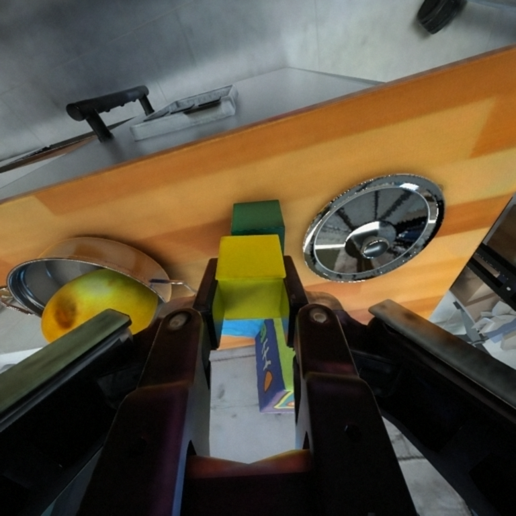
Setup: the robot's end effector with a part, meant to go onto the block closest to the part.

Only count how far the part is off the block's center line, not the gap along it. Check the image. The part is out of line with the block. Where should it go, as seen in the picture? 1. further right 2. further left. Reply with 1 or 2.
1
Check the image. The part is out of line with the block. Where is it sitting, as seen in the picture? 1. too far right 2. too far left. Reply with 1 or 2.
2
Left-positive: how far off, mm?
5.0 mm
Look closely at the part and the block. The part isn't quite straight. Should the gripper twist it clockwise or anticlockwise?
anticlockwise
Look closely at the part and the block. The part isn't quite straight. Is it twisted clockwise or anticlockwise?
clockwise
